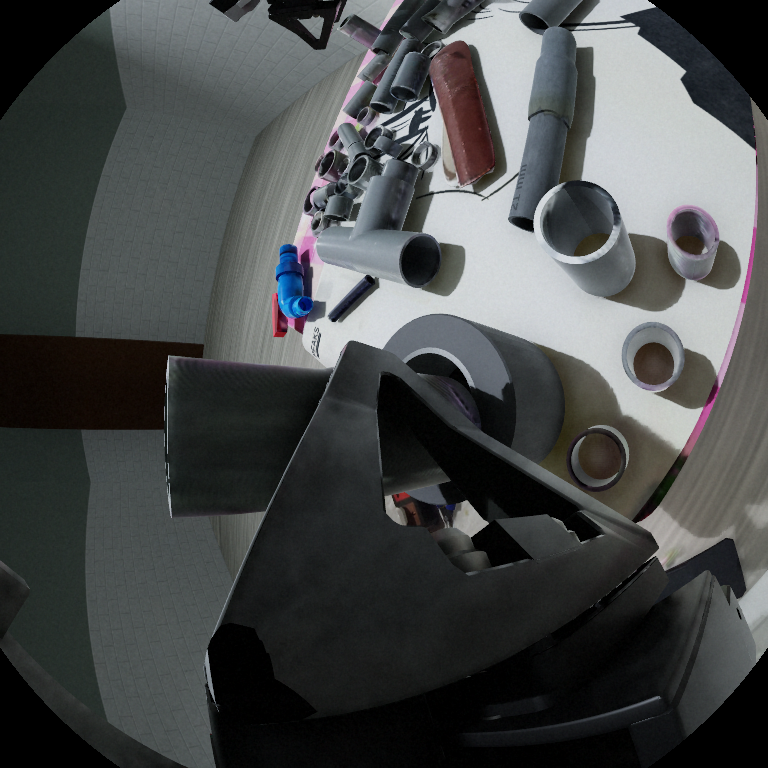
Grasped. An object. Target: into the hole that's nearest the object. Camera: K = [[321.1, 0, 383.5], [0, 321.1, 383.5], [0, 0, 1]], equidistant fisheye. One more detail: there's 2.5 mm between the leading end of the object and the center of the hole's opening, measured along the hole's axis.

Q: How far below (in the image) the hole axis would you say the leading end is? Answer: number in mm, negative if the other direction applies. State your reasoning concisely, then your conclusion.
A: Leading end at [438, 429], hole at [426, 410]
Gap along the axis ≈ 2.5 mm
Pushed straight in, it lands at [442, 428]
Its miss has a component of 20.0 px down in the image
Scale that way ≈ 2.63 px/mm
Offset = 20.0 / 2.63 = 7.6 mm
So: 7.6
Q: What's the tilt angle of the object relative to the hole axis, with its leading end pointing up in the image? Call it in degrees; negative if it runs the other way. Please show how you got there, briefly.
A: Leading end at [438, 429]
50 mm back along its center line: [315, 435]
If it were straight, that would be at [316, 442]
The difference has a component of 6.8 px up in the image
At about 3.76 px/mm, that's 6.8 / 3.76 = 1.8 mm
Its tail end leans asin(1.8 / 50) = 2° that way, so its leading end points down in the image
So: -2
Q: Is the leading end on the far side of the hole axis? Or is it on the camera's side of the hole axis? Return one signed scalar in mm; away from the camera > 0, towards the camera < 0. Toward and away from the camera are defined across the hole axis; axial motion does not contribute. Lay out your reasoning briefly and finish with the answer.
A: Leading end at [438, 429], hole at [426, 410]
Gap along the axis ≈ 2.5 mm
Pushed straight in, it lands at [442, 428]
Its miss has a component of 14.2 px towards the camera
Scale that way ≈ 2.02 px/mm
Offset = 14.2 / 2.02 = 7.0 mm
So: -7.0
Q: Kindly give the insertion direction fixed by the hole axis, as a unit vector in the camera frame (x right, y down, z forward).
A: [0.75, 0.02, 0.66]
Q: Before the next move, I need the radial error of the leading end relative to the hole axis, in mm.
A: 10.4 mm
